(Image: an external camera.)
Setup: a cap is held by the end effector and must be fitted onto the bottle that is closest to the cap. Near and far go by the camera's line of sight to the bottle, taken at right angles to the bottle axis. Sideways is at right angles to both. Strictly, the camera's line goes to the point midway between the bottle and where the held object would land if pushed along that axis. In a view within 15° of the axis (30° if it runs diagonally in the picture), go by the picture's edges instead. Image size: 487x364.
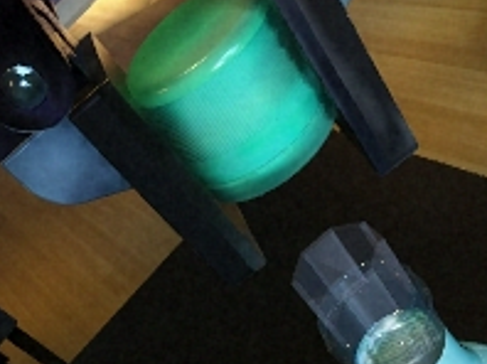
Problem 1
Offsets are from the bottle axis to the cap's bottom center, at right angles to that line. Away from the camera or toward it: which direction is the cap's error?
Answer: Toward the camera.

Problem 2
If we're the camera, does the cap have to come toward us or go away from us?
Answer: away from us

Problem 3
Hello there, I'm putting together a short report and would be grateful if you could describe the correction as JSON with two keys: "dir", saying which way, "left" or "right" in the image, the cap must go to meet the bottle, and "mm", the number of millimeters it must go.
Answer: {"dir": "left", "mm": 2.2}
